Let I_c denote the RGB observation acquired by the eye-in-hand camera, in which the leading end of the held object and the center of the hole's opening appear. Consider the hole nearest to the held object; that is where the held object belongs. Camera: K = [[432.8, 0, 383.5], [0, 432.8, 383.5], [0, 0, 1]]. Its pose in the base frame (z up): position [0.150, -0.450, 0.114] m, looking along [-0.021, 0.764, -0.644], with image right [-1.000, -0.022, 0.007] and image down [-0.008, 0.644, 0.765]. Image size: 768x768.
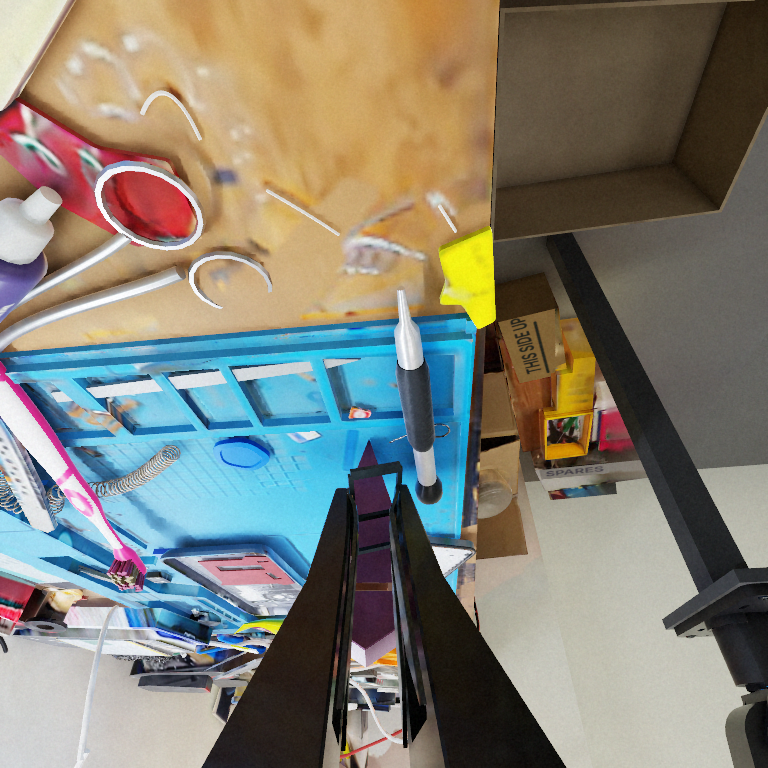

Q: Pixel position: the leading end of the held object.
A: (376, 549)
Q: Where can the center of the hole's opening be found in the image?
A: (366, 586)
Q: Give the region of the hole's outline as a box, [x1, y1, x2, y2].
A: [343, 583, 388, 590]
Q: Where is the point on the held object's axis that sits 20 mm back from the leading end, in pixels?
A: (376, 501)
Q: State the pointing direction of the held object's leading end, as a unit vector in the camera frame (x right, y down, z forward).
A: [-0.01, 0.89, 0.46]
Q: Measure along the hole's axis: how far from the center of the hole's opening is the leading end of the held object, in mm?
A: 32.0 mm
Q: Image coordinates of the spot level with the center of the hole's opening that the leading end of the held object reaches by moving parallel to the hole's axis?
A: (375, 579)
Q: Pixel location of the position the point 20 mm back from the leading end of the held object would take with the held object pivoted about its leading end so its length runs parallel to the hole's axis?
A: (376, 524)
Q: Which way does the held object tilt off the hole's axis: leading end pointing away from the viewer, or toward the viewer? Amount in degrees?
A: 22° toward
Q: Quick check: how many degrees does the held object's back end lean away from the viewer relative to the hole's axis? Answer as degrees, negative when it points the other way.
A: 22
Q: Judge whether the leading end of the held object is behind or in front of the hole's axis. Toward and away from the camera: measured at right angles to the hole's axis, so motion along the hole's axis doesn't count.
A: behind
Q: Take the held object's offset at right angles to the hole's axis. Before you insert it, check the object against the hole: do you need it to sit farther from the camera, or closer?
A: Closer
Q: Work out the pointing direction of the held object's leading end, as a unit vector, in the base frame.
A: [-0.01, 0.92, 0.38]
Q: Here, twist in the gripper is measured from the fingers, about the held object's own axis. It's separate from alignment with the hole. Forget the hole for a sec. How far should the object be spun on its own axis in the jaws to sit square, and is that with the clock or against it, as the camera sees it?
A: 14 degrees with the clock
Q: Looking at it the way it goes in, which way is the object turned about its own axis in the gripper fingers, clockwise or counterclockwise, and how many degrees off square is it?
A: 14° counterclockwise
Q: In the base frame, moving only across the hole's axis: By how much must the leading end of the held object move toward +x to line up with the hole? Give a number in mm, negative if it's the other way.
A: 3.5
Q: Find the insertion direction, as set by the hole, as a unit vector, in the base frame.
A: [0.00, 1.00, 0.00]
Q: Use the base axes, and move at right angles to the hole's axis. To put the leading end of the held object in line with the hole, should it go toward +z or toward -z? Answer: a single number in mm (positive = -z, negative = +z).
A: -2.5
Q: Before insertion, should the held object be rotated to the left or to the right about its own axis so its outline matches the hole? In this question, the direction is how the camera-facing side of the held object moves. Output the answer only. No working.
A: left
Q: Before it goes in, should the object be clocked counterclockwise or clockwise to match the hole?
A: clockwise
